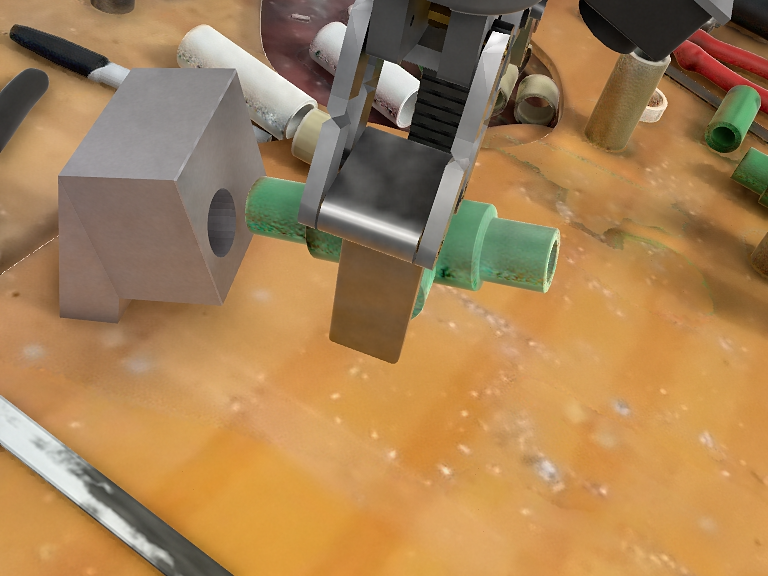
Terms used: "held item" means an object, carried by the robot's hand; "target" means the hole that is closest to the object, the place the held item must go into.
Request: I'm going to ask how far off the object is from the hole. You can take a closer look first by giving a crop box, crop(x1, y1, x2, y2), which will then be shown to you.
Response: crop(120, 100, 340, 320)
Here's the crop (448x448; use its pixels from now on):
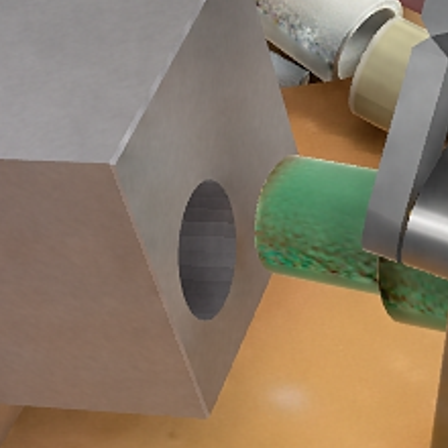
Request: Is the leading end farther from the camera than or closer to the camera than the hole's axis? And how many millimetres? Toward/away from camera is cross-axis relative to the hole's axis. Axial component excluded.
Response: closer, 0.3 mm
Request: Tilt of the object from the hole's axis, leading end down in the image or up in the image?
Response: up
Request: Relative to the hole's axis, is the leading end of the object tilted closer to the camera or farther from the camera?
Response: farther
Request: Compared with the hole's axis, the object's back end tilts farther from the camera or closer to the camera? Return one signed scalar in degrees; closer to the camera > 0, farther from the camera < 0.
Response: +5.8
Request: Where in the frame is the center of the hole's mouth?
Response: (208, 250)
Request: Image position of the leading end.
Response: (283, 214)
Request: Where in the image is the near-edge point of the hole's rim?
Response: (178, 249)
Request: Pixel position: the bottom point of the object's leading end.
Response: (274, 274)
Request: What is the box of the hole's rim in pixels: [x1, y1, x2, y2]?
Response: [178, 180, 236, 320]
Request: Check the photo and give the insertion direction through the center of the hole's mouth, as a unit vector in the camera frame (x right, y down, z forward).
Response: [-0.97, -0.06, 0.23]
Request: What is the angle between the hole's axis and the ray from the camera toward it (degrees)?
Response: 66.1 deg
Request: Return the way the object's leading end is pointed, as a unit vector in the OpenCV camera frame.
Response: [-0.93, -0.19, 0.32]
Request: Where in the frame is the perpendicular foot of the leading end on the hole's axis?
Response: (282, 254)
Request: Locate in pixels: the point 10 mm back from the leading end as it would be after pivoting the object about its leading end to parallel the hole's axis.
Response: (340, 217)
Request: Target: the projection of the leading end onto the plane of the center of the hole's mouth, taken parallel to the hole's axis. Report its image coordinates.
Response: (208, 211)
